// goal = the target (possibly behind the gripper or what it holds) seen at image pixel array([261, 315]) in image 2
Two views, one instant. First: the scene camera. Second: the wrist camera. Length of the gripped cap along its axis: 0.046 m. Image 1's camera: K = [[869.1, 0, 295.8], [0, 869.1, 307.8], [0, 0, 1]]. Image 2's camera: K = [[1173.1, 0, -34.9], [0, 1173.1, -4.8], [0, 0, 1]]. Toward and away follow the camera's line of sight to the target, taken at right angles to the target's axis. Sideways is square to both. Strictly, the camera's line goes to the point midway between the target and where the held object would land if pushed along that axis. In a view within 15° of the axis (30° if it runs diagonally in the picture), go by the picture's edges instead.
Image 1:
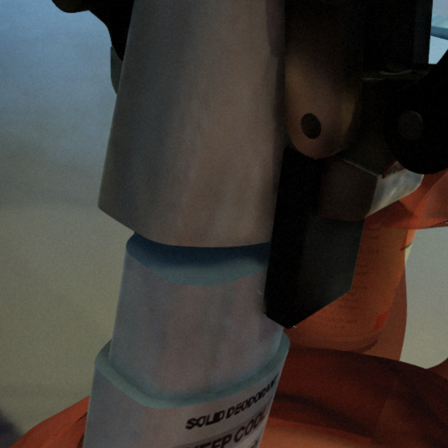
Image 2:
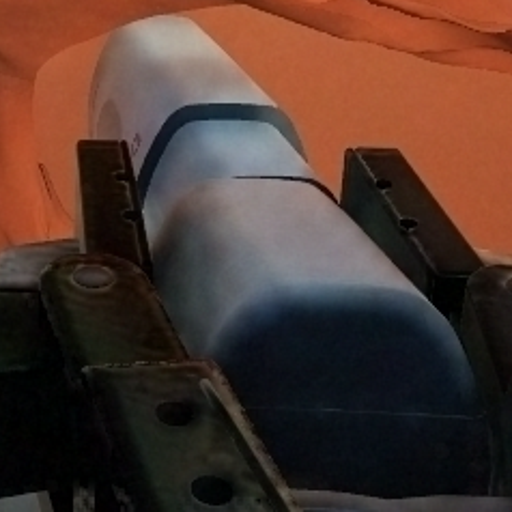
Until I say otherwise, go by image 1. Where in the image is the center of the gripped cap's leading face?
(209, 210)
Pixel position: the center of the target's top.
(221, 240)
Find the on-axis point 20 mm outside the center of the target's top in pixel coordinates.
(240, 148)
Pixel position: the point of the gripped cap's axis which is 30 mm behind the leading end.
(244, 58)
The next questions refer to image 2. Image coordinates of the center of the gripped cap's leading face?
(246, 344)
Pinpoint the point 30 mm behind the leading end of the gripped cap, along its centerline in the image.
(298, 450)
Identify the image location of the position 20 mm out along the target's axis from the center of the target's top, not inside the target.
(301, 390)
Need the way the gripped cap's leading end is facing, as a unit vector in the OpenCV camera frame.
[0.05, -0.08, 1.00]
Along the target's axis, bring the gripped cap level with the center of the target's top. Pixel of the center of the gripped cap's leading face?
(236, 325)
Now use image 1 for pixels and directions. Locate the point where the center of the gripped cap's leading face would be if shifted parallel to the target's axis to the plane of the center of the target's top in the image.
(204, 235)
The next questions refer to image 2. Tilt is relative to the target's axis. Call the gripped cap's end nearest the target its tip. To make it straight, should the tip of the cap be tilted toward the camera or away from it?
The tip should be tilted 6.3° toward the camera.
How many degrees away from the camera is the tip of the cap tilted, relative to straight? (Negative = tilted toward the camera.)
6.3°
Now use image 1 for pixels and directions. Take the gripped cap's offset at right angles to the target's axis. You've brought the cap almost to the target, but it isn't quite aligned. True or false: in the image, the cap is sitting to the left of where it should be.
True
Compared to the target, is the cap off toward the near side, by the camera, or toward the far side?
Toward the far side, 1 mm.
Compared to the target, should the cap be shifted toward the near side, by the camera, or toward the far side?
Toward the near side, 1 mm.
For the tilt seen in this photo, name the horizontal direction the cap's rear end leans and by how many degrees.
Right, 1.7°
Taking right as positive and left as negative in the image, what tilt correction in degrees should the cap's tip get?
1.7°
